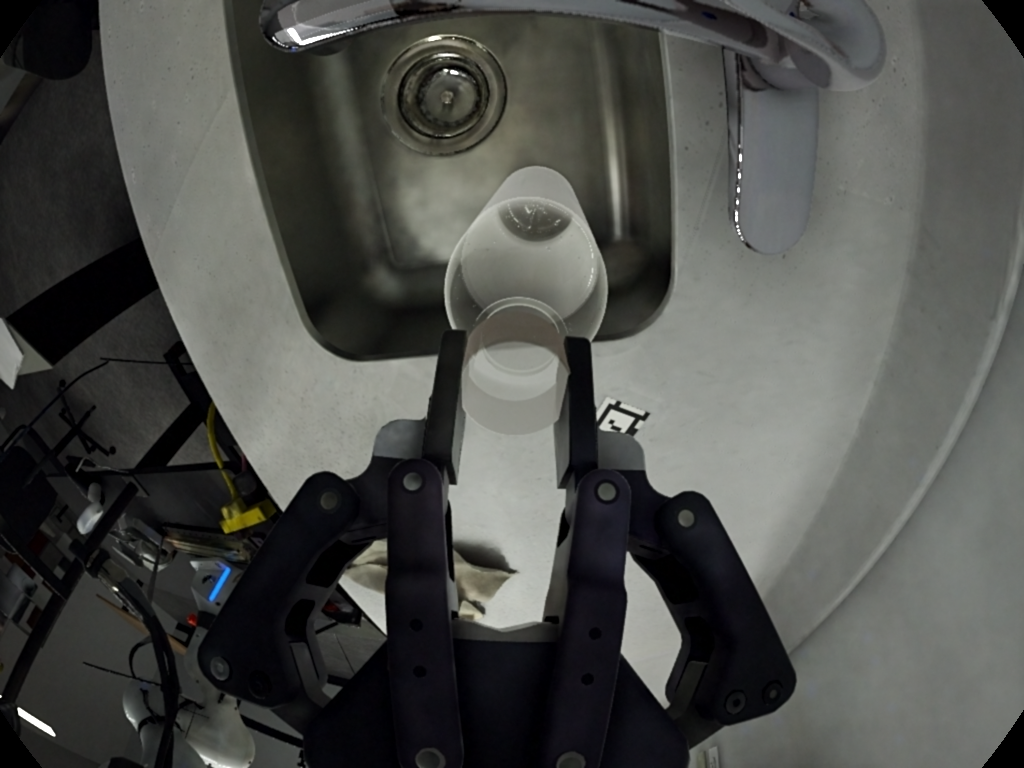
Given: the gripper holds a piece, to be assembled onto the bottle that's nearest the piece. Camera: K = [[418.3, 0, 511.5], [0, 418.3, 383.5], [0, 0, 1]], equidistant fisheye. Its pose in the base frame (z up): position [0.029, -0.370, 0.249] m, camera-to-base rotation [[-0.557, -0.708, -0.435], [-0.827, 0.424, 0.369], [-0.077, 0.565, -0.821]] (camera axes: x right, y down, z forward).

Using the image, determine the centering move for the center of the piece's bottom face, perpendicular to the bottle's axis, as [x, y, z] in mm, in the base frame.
[-4.9, 3.1, 0.0]
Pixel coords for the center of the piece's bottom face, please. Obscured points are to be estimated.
(515, 358)
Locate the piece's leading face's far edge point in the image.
(509, 400)
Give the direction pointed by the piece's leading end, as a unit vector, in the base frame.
[0.01, 0.08, -1.00]
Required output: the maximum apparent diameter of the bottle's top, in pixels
99
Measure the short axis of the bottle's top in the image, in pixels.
86
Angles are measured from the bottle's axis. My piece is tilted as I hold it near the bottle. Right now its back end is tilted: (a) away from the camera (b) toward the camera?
b
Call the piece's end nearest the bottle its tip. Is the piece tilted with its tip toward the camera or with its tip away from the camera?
It's tilted 3° with its tip away from the camera.
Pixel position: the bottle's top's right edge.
(568, 351)
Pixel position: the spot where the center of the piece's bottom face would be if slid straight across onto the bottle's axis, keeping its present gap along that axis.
(515, 375)
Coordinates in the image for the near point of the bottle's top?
(525, 299)
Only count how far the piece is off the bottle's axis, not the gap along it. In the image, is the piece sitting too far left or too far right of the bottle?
Left
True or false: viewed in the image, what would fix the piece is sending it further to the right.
True
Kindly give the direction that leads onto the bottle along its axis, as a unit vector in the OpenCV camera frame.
[0.08, -0.57, 0.82]
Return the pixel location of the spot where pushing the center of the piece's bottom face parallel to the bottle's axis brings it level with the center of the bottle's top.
(519, 329)
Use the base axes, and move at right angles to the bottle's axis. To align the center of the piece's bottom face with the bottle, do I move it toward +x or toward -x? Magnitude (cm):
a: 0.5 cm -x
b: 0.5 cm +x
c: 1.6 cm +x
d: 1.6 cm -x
a
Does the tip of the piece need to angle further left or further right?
Further right
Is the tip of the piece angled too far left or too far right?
Too far left
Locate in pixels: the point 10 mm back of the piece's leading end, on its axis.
(515, 376)
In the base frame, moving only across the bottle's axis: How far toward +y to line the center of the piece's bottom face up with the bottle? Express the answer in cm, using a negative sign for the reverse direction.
0.3
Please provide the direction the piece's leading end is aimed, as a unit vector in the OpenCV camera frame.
[0.00, -0.53, 0.85]
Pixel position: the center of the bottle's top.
(519, 345)
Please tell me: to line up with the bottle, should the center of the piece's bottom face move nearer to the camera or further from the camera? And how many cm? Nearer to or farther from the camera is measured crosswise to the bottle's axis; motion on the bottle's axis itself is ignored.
0.6 cm further
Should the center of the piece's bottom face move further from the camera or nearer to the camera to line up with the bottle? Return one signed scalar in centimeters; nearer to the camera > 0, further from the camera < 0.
-0.6
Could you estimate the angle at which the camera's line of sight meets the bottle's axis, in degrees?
29
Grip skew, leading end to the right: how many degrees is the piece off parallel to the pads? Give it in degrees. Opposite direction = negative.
0
